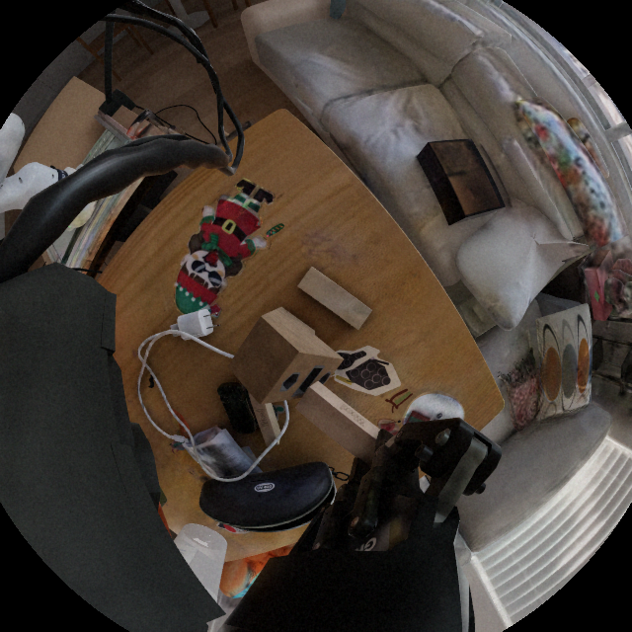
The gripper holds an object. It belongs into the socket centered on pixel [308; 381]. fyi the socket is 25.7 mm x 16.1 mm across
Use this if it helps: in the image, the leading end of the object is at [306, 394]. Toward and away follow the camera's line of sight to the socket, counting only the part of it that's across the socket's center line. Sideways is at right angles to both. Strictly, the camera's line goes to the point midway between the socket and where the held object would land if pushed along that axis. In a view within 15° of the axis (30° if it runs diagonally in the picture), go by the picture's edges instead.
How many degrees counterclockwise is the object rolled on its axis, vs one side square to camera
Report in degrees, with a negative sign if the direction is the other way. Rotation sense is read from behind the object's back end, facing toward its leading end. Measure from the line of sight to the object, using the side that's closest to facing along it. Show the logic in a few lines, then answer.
Across its leading end, its midline runs from [299, 404] to [313, 383]
Square to the camera, that would run from [296, 406] to [316, 382]
So it's rolled about 35° counterclockwise
=> 35
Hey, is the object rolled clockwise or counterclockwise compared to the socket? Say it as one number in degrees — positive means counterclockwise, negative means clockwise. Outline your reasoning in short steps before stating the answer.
Across its leading end, its midline runs from [299, 404] to [313, 383]
Matched to the socket, that would run from [297, 405] to [315, 382]
So it's rolled about 15° counterclockwise
=> 15
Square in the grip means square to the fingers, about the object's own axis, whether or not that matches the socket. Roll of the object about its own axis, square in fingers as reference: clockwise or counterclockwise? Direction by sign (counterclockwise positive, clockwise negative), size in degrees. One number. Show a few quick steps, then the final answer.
Across its leading end, its midline runs from [299, 404] to [313, 383]
Square in the fingers, that would run from [297, 405] to [315, 382]
So it's rolled about 12° counterclockwise
=> 12
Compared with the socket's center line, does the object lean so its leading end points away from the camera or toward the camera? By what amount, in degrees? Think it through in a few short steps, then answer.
If it were straight, the object would be seen about 74° from end-on
It's seen about 80° from end-on
Its back end leans 80 - 74 = 6° away from the camera, so its leading end points toward the camera
=> 6 deg toward
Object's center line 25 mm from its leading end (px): [331, 414]
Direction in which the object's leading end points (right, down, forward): [-0.76, -0.56, 0.33]
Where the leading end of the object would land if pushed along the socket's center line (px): [302, 390]
